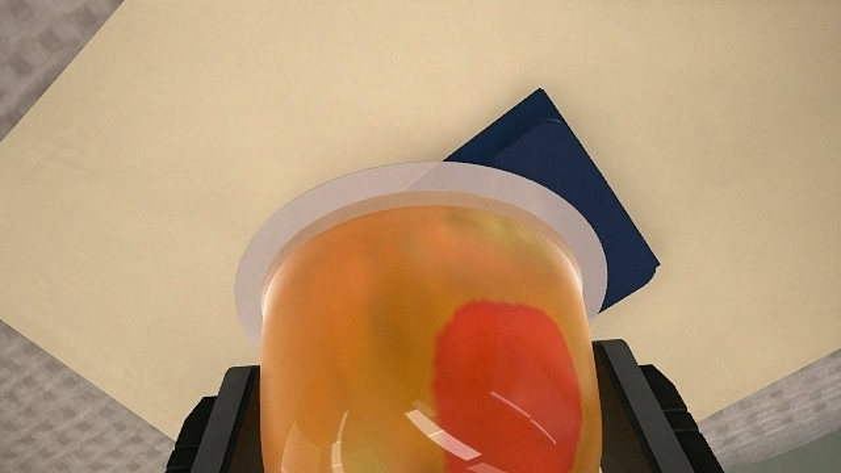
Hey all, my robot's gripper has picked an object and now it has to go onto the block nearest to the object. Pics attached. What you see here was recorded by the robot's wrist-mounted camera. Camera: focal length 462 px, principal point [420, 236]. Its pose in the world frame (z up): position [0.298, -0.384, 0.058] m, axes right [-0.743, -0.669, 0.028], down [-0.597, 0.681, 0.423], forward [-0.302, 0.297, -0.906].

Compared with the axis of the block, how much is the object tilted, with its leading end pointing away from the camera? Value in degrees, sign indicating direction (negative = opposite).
-17.4

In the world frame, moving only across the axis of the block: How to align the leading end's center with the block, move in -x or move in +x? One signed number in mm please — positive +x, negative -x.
-19.0

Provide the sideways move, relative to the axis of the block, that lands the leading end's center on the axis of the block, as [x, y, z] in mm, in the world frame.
[-19.0, -24.4, 0.0]

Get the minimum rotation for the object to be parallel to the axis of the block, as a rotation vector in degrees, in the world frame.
[12, 13, 0]

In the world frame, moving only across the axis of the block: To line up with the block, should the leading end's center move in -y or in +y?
-y

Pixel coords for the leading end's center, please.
[420, 318]

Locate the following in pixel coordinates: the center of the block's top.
[526, 259]

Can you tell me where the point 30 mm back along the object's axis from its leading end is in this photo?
[428, 439]

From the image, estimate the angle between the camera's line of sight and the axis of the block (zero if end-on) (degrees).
31.2 deg

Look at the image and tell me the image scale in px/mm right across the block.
3.6

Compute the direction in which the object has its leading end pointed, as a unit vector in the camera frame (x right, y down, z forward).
[-0.05, -0.68, 0.73]

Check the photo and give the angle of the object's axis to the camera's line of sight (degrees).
52.8 deg

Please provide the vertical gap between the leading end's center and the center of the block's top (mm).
20.1 mm

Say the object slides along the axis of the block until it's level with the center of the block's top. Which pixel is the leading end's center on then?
[418, 277]

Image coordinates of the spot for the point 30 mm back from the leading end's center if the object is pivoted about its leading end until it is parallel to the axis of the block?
[425, 411]

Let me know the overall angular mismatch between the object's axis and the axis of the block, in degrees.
17.7 deg
